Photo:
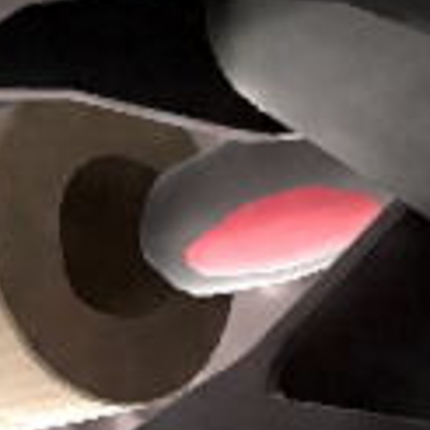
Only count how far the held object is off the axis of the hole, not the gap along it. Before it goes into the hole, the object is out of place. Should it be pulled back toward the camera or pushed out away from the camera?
Pulled back
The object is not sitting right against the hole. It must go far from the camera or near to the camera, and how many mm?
Near to the camera, by 3.2 mm.
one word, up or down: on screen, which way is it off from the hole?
down
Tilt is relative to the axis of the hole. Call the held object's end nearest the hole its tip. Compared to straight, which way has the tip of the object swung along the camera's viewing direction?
Away from the camera
